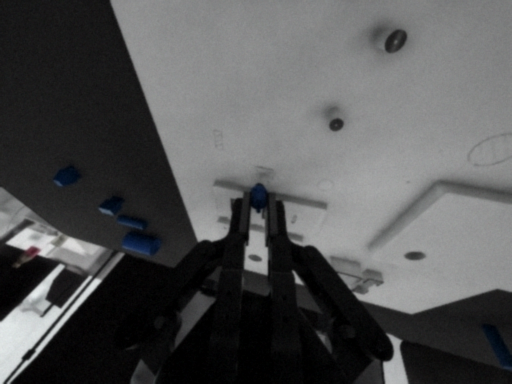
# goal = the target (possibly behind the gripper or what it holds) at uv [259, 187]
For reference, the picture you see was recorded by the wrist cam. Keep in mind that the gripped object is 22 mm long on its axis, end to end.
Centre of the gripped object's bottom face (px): [258, 190]
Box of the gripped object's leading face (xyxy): [250, 185, 267, 196]
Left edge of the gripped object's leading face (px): [250, 189]
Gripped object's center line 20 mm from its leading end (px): [258, 209]
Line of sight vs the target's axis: 45 deg
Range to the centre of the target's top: 15.7 cm
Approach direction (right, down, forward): [0.23, -0.69, 0.69]
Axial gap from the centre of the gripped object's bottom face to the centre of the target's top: 5 mm
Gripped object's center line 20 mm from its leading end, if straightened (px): [253, 208]
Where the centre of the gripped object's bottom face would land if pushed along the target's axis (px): [259, 187]
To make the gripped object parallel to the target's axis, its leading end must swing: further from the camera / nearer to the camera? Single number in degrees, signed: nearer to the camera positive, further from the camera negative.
-2
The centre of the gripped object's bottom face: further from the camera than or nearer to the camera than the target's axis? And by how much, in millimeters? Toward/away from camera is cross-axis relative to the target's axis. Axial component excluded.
0 mm
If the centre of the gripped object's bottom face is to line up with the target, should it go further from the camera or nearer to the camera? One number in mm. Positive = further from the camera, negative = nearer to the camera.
0
